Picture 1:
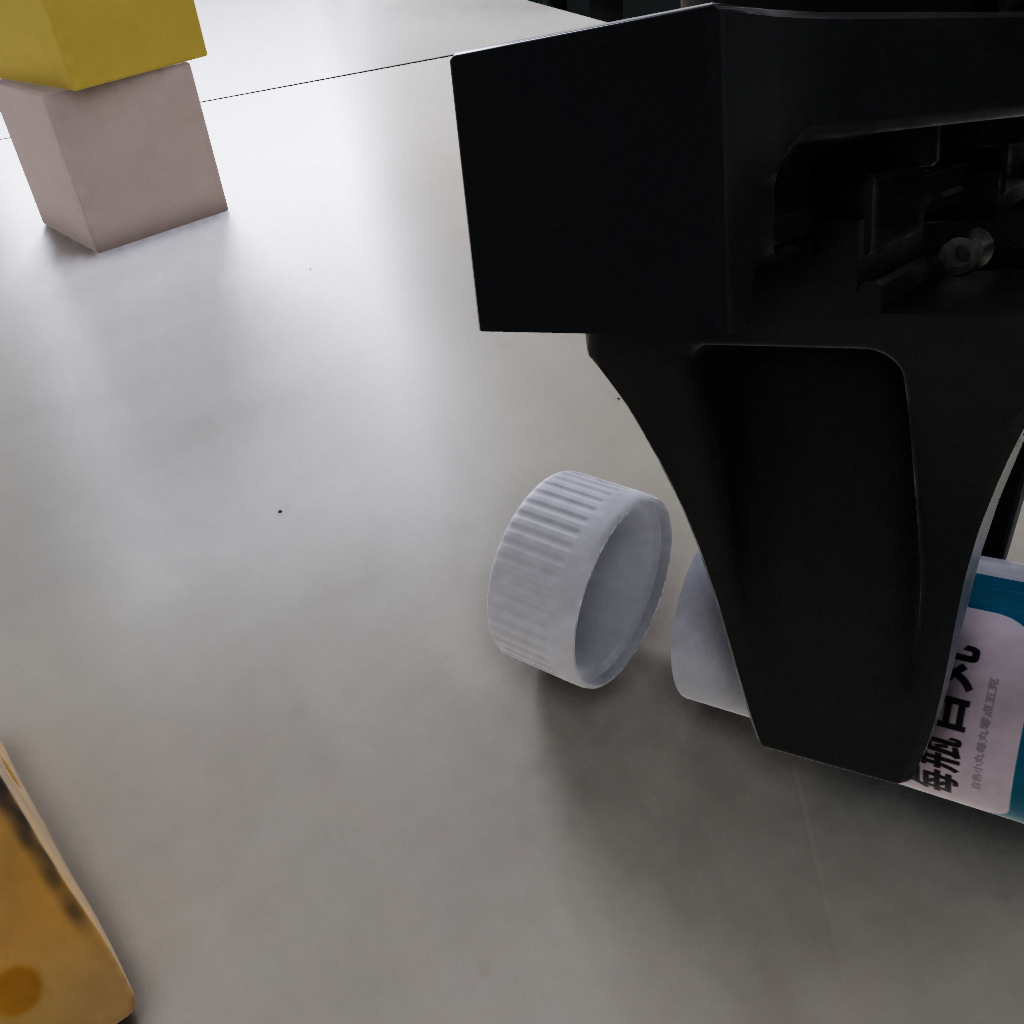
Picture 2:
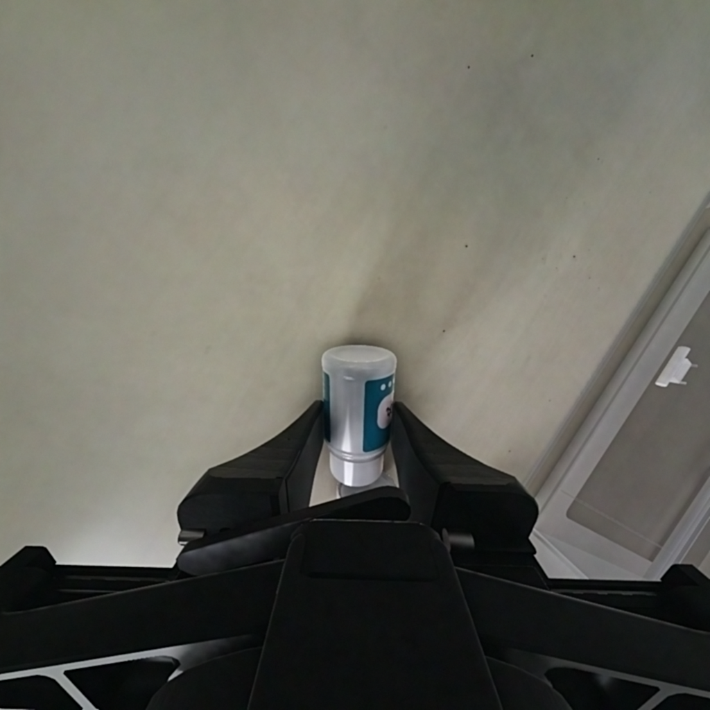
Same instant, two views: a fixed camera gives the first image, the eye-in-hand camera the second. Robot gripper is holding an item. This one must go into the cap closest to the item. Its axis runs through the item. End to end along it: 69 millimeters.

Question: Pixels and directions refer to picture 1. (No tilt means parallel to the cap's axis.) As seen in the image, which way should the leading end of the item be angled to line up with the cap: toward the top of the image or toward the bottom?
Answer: top
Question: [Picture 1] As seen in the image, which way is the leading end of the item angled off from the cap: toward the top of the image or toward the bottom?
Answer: bottom
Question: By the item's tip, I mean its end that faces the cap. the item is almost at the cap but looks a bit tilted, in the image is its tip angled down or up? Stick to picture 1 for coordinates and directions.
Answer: its tip is angled down.
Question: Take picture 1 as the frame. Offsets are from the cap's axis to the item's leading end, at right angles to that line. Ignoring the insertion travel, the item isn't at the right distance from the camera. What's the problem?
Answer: It's too far from the camera.
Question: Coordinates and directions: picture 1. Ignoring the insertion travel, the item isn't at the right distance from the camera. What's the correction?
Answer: Bring it closer to the camera.
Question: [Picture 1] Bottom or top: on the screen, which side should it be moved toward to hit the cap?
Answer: bottom
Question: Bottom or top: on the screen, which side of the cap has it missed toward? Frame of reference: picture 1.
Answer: top
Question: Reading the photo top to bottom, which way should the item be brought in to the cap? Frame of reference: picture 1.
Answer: Toward the bottom
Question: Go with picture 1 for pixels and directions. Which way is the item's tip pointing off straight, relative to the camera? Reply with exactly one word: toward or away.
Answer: away
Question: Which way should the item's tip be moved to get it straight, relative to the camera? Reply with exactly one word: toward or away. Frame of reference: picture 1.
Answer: toward
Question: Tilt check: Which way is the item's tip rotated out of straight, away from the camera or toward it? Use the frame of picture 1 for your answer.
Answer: The tip is rotated 4° away from the camera.
